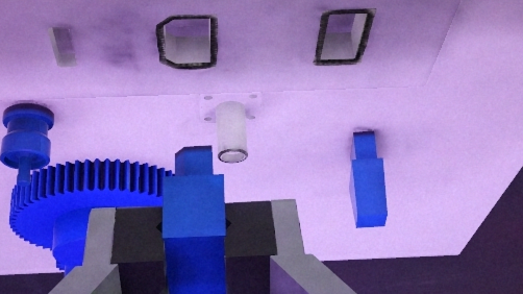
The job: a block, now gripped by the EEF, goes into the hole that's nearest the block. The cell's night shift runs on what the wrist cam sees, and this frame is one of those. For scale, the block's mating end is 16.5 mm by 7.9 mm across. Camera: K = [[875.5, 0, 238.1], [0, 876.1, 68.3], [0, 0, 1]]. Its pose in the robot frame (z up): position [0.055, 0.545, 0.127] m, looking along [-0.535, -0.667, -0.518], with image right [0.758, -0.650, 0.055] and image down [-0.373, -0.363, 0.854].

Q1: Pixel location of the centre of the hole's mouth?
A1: (187, 43)
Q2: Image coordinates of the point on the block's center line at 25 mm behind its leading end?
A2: (196, 267)
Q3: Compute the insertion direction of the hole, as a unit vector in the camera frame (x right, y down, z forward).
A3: [-0.05, -0.85, 0.52]
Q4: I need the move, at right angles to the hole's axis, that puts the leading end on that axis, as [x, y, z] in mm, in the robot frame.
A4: [-0.4, 0.6, 0.0]
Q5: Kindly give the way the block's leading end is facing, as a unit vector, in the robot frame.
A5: [-0.21, -0.24, -0.95]
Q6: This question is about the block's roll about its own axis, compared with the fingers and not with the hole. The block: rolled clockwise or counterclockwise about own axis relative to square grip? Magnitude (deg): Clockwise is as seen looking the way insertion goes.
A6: clockwise, 1°
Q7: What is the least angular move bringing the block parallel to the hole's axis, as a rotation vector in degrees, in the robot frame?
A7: [14, -12, 0]
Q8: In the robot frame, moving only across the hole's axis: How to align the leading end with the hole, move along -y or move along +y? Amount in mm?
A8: +y, 1 mm
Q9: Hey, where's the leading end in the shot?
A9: (194, 172)
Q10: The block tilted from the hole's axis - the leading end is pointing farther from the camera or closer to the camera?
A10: farther
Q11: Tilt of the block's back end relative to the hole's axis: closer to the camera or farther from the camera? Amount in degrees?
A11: closer, 18°
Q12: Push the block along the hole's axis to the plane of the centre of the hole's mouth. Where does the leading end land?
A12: (190, 43)
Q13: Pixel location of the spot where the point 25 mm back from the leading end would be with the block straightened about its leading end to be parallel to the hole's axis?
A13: (198, 286)
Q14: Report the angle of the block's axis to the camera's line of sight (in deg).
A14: 47°
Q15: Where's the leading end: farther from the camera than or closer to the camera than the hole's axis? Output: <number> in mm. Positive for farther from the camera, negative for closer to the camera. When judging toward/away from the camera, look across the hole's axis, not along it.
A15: 0
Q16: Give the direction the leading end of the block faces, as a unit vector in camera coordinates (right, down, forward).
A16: [-0.05, -0.65, 0.76]
